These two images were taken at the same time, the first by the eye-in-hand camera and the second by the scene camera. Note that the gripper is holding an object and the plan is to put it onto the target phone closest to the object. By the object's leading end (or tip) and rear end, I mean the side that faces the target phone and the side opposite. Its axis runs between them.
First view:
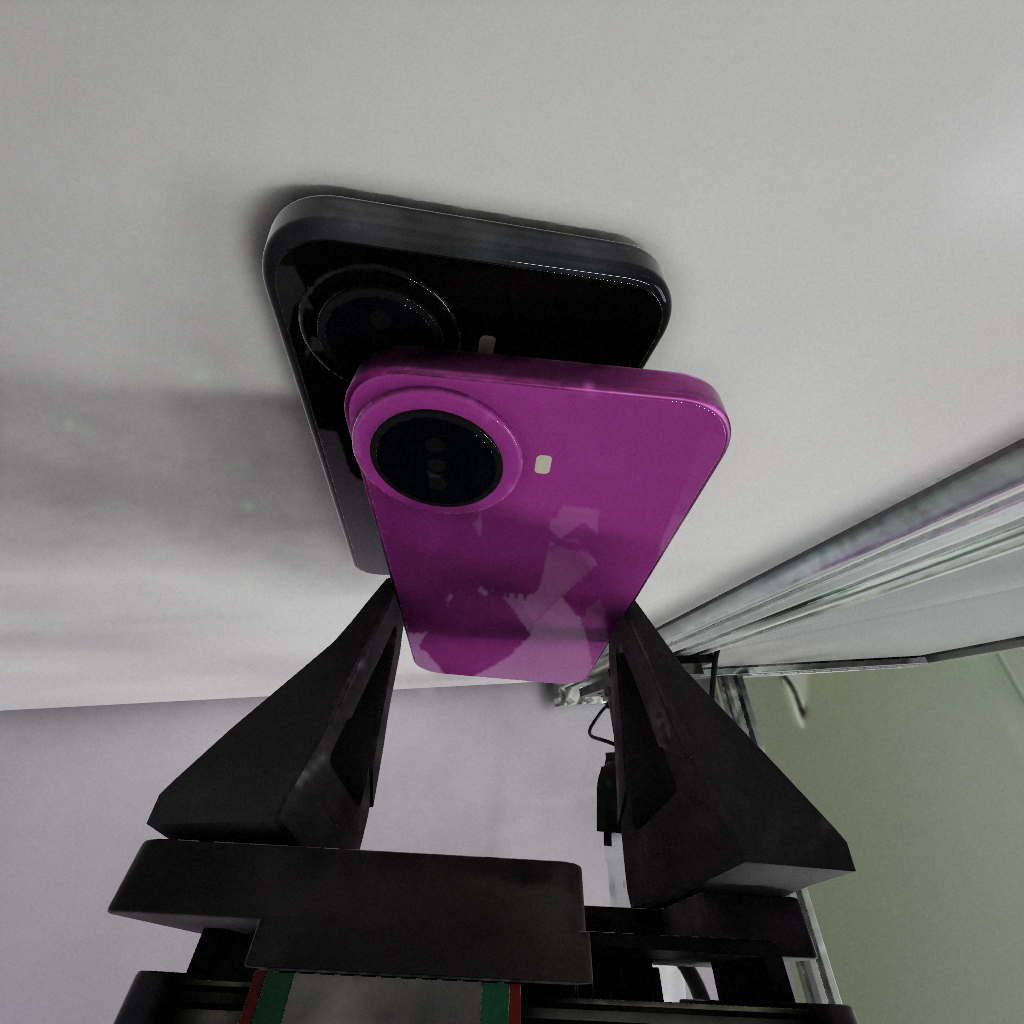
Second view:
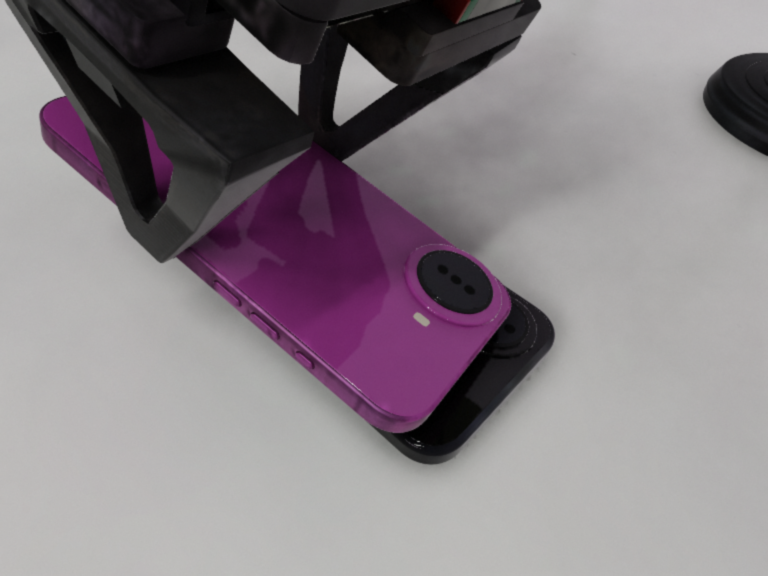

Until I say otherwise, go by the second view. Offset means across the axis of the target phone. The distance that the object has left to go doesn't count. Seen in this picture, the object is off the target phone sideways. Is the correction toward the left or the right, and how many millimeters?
Toward the right, 20 mm
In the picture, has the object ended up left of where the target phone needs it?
Yes
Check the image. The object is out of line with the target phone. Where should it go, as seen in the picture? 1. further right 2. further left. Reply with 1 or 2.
1
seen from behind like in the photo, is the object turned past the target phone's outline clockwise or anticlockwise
anticlockwise
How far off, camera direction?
5 mm too close to the camera.
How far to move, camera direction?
5 mm away from the camera.
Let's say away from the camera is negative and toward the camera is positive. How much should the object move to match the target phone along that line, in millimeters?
-5 mm
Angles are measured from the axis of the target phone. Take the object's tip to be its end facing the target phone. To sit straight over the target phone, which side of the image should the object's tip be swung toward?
Right
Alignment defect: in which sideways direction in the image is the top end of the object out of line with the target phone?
Right
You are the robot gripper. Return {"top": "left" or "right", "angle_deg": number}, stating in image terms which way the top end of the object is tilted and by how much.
{"top": "right", "angle_deg": 14}
